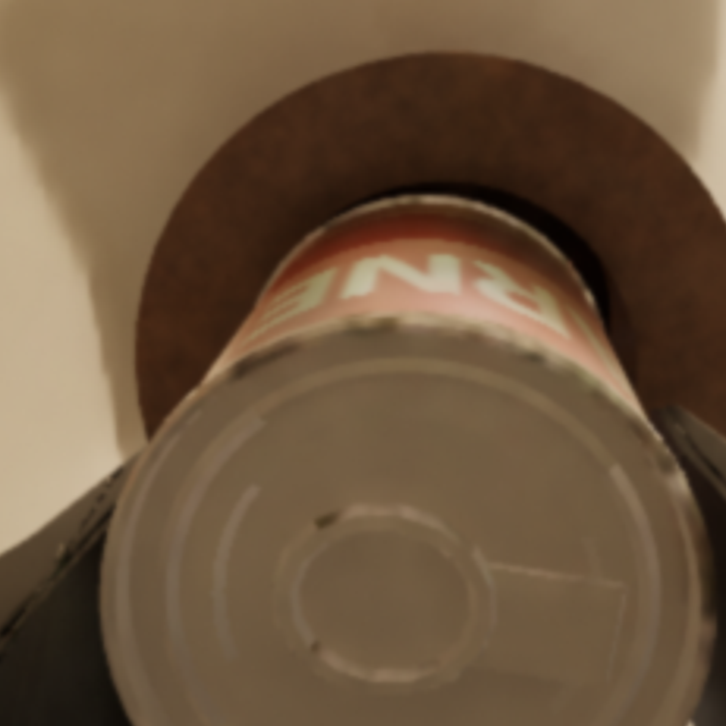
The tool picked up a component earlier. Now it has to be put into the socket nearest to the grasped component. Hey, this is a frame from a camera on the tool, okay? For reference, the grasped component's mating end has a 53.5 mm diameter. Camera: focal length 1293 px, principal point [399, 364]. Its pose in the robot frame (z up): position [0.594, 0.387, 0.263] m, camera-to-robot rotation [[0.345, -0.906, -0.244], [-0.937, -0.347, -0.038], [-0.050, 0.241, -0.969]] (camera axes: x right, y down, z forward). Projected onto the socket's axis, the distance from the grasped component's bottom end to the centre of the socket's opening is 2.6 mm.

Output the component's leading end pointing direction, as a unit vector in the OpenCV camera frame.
[0.04, -0.25, 0.97]
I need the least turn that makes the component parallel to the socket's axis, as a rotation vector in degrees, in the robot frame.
[-1, 0, 0]
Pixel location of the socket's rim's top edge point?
[445, 181]
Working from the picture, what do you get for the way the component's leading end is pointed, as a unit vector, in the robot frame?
[0.00, 0.01, -1.00]
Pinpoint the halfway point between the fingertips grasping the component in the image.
[412, 408]
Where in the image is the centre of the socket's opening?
[443, 374]
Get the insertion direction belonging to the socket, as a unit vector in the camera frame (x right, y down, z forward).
[0.05, -0.24, 0.97]
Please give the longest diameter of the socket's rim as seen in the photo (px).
385 px
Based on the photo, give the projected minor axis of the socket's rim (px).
370 px
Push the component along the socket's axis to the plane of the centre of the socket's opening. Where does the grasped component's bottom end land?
[425, 373]
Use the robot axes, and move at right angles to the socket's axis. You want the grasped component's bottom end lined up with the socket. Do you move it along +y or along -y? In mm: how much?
-y, 2.5 mm
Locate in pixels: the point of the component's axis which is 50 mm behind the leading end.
[417, 495]
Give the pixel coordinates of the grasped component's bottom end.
[425, 377]
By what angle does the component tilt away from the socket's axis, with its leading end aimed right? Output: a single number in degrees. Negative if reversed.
-1
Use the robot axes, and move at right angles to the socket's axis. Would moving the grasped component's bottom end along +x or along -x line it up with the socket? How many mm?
+x, 0.8 mm
